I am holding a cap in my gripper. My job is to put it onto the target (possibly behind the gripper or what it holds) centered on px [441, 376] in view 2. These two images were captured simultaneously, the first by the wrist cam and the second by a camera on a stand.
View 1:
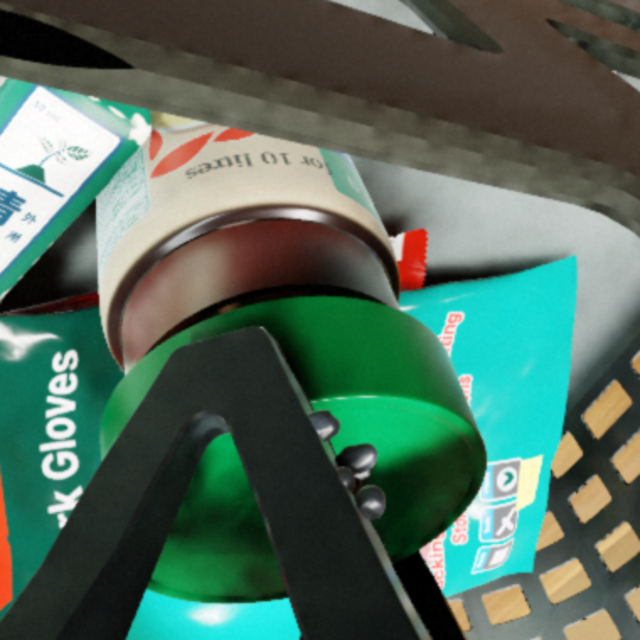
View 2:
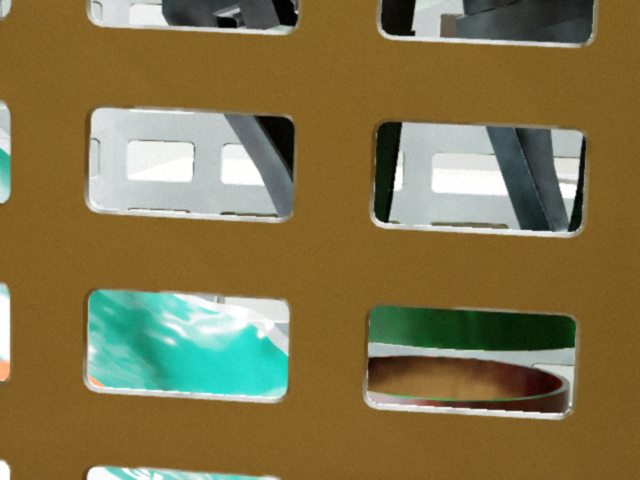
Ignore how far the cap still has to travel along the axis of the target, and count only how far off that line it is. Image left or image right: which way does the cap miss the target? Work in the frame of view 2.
Image right
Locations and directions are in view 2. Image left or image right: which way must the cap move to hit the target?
Image left
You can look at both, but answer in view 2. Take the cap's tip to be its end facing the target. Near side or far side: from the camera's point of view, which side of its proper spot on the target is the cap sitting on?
Far side
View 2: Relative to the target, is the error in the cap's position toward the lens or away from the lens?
Away from the lens
